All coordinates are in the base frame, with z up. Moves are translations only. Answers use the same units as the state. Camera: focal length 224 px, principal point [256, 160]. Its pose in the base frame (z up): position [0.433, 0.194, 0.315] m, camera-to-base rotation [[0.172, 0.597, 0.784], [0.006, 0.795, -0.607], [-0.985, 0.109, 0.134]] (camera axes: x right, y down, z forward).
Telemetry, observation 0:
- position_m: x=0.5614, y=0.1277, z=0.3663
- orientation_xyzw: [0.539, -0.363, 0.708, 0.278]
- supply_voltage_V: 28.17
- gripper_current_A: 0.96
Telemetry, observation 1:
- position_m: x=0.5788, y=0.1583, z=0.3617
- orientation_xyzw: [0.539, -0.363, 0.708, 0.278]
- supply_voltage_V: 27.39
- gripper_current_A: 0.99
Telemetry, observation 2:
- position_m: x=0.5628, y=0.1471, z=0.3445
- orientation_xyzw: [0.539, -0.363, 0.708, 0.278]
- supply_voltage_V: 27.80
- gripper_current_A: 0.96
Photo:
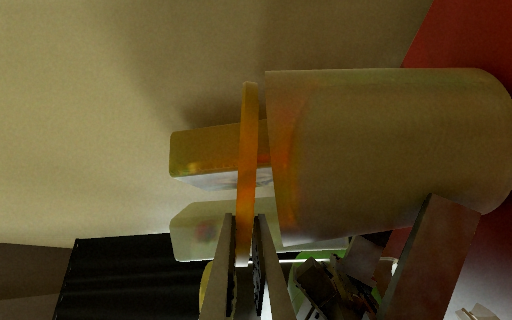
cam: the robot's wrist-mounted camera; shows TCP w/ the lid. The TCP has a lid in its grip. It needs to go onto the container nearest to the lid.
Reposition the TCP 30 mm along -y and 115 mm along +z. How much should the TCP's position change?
x=0.0000, y=-0.0300, z=0.1150
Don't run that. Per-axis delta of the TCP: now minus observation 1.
x=-0.0160, y=-0.0112, z=-0.0172
